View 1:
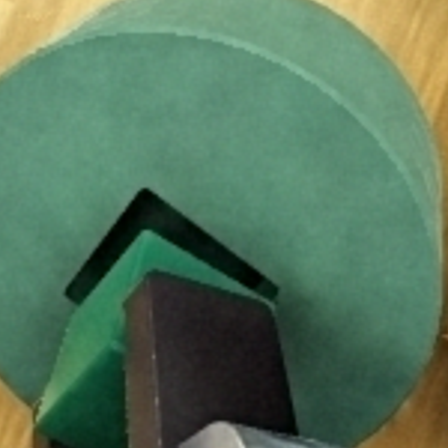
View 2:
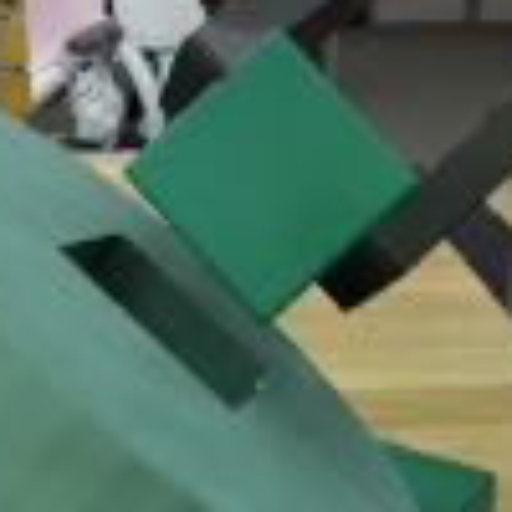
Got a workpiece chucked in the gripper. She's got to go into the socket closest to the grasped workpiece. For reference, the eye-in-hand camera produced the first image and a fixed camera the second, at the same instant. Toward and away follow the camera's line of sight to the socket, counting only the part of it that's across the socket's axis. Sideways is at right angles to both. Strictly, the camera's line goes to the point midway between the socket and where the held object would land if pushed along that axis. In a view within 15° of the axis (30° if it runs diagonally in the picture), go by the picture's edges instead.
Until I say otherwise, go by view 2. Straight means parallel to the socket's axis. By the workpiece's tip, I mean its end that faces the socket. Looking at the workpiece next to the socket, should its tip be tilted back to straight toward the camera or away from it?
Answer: Its tip should be tilted back away from the camera.

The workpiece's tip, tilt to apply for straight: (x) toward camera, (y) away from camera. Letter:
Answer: y

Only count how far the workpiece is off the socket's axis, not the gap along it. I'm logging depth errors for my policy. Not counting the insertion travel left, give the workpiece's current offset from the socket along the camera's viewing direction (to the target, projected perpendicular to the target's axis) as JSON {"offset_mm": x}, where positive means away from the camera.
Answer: {"offset_mm": 2}

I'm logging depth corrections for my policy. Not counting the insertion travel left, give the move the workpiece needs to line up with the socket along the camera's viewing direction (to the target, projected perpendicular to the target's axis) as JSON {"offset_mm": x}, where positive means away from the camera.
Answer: {"offset_mm": -2}

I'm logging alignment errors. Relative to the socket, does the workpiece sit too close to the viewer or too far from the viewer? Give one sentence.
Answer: It sits too far from the viewer.

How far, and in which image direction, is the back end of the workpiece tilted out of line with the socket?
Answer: 6° to the right

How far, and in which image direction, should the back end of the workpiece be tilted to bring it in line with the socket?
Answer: 6° to the left

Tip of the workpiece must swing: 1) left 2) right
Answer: 2

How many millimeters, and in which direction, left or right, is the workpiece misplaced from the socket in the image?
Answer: 3 mm, left

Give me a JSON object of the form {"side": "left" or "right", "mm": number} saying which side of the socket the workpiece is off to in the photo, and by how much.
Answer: {"side": "left", "mm": 3}
